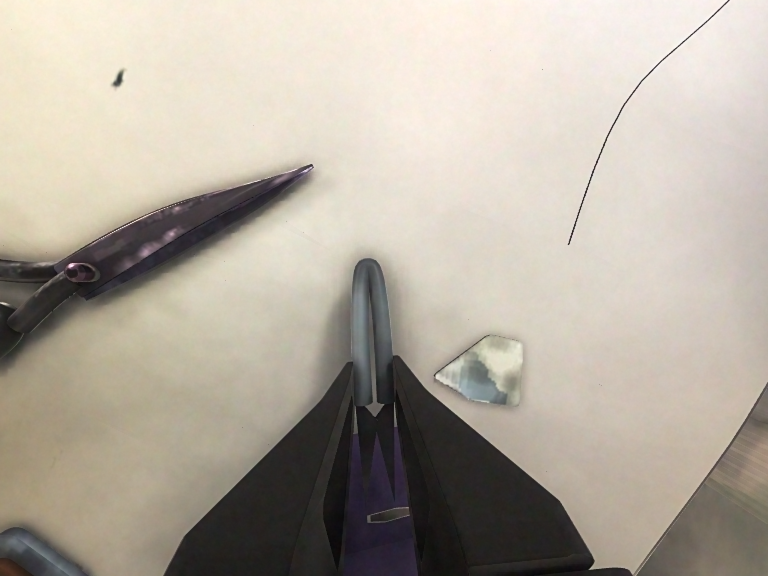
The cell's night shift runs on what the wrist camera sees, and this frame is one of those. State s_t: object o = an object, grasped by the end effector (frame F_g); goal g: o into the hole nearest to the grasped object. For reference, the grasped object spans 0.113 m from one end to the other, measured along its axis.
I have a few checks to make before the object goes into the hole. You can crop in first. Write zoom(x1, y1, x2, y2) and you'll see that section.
zoom(250, 356, 470, 576)
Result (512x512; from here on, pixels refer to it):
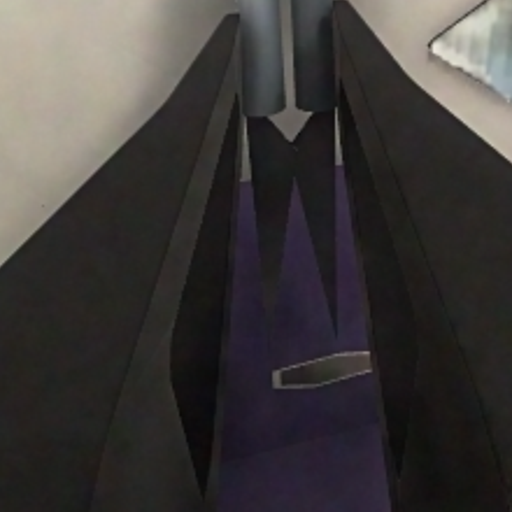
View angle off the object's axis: 57°
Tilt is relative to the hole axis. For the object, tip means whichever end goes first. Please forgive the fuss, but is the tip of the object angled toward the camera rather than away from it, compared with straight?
Yes
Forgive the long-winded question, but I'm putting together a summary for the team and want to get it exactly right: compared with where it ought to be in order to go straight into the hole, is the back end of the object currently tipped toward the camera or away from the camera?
Away
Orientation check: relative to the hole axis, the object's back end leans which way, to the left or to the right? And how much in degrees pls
0°
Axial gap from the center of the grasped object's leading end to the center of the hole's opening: 2.6 mm
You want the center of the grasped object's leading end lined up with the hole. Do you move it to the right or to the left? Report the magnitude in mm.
Right, 4.3 mm
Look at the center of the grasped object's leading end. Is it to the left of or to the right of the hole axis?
Left
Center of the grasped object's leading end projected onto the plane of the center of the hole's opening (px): x=303, y=358
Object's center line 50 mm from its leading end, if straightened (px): x=288, y=94
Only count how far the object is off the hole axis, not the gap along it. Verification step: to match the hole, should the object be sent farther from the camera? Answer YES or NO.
NO
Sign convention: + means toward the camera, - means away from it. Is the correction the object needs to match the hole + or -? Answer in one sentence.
The correction is +.
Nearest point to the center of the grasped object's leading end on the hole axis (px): x=327, y=356
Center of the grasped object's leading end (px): x=303, y=345
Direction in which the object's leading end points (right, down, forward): [0.06, 0.98, -0.18]
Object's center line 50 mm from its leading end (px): x=288, y=65
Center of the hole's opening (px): x=327, y=369
